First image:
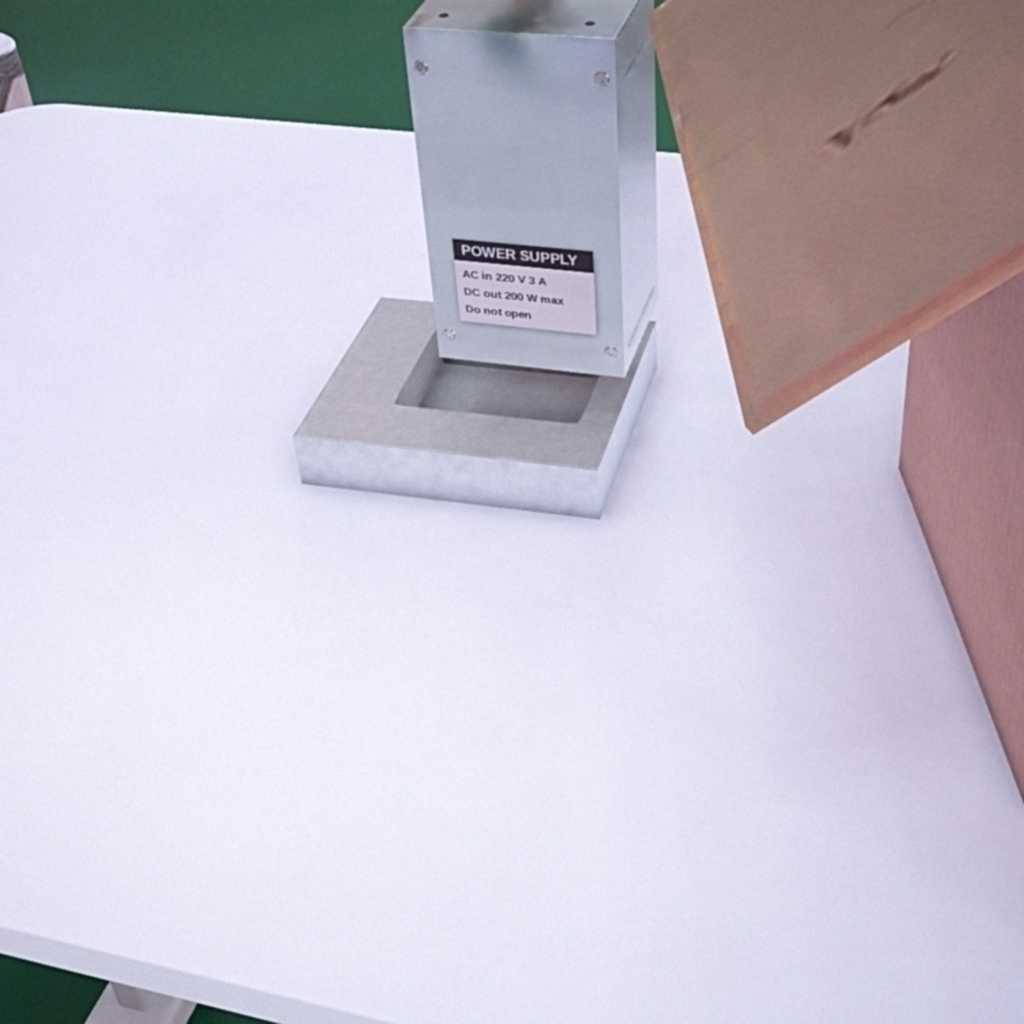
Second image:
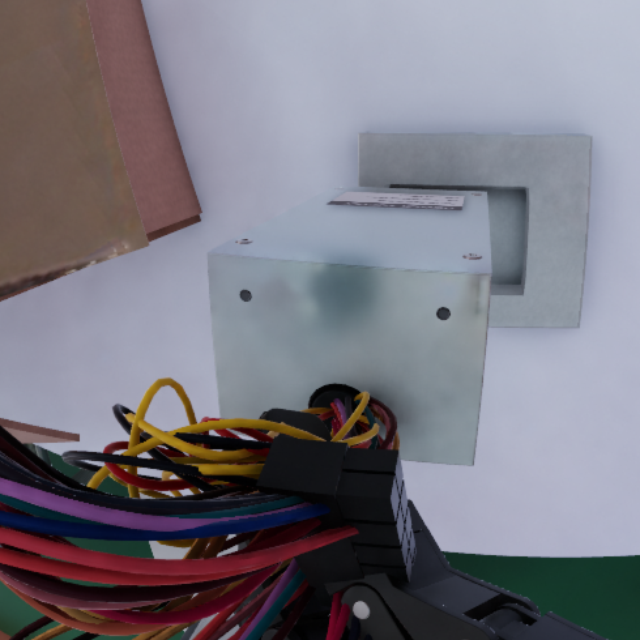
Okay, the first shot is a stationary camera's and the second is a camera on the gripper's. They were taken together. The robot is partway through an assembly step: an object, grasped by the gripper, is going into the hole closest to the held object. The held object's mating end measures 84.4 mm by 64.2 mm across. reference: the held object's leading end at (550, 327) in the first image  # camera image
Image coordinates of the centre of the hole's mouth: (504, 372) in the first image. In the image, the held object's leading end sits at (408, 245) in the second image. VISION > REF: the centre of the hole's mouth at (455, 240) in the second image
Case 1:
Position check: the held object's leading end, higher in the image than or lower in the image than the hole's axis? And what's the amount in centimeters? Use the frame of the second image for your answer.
0.3 cm higher
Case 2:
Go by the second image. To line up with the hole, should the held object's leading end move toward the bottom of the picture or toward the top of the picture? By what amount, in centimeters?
0.3 cm down
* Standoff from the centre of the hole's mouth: 2.9 cm
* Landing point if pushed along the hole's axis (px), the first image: (554, 381)
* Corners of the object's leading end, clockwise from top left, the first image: (483, 282), (658, 299), (624, 377), (439, 357)
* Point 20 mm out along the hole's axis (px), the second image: (453, 249)
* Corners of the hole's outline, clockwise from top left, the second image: (383, 183), (530, 186), (524, 295), (383, 290)
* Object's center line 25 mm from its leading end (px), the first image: (547, 279)
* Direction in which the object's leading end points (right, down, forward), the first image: [0.07, 0.78, 0.62]
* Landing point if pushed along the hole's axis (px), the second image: (414, 234)
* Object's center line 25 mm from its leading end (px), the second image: (402, 257)
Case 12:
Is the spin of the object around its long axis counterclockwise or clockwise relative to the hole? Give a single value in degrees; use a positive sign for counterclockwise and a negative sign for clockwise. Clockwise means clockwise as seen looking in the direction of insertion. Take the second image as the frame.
-1
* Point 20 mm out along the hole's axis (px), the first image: (501, 336)
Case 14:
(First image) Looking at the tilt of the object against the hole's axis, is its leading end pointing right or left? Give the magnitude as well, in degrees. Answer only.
0°
